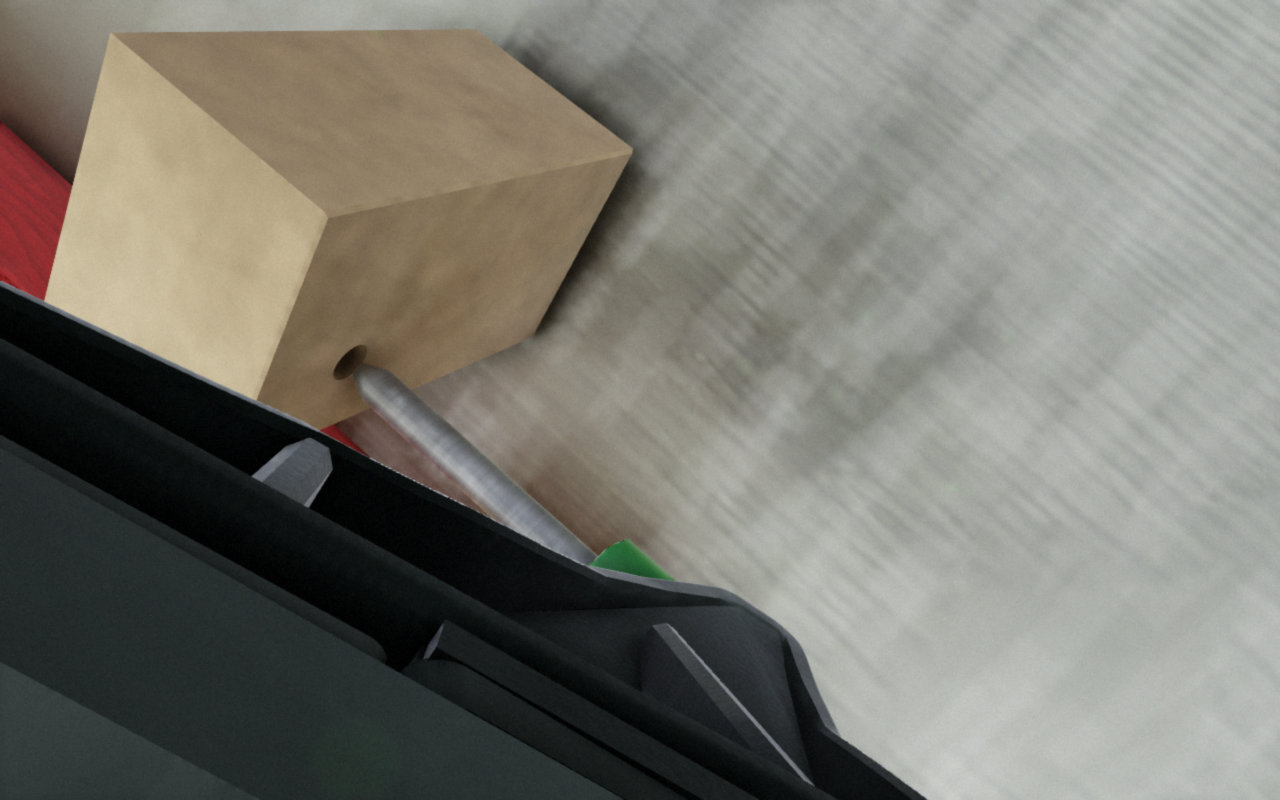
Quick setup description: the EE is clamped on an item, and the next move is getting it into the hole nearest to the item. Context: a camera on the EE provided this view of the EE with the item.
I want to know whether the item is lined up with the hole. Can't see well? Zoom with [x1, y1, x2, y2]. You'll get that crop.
[320, 330, 530, 540]
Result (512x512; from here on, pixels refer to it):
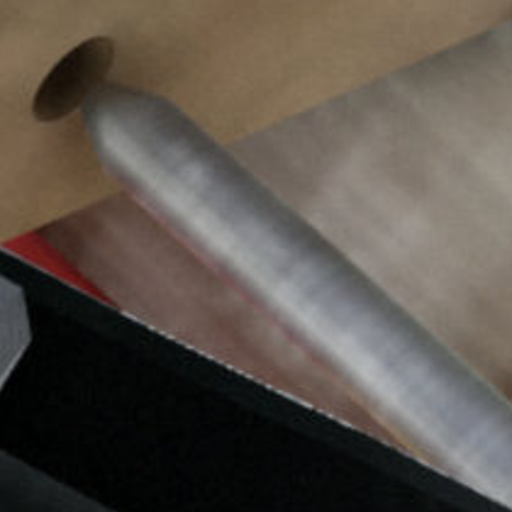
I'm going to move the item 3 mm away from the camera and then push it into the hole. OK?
No. That move goes the wrong way. Tilt the item's rear end 4° away from the camera, pivoting on its leading end. Move the item 3 mm toward the camera. Then slide it straight in.
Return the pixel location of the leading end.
(95, 97)
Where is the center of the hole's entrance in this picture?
(74, 79)
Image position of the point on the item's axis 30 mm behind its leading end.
(436, 404)
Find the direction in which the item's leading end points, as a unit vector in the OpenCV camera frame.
[-0.74, -0.61, 0.28]
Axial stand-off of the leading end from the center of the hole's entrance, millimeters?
0 mm
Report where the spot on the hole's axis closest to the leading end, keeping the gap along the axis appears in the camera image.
(78, 83)
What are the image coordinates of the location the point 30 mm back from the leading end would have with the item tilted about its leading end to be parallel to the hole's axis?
(449, 405)
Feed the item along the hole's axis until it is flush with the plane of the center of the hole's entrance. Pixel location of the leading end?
(91, 93)
